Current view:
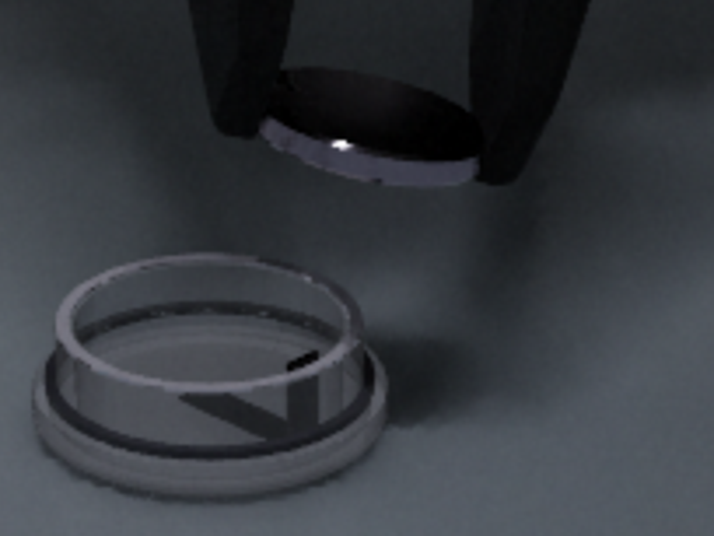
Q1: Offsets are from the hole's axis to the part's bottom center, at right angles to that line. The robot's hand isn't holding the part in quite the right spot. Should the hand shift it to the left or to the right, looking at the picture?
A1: It should shift it to the left.

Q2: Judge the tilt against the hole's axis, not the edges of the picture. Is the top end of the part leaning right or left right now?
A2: Right

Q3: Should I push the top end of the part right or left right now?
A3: Left

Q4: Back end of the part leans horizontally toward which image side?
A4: Right

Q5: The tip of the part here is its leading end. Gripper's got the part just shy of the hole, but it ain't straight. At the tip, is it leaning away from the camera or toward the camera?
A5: Toward

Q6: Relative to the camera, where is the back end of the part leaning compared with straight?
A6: Away from the camera

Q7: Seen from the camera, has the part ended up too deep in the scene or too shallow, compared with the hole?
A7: Too deep

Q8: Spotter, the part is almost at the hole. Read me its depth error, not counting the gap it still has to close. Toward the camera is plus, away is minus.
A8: -4.8 mm
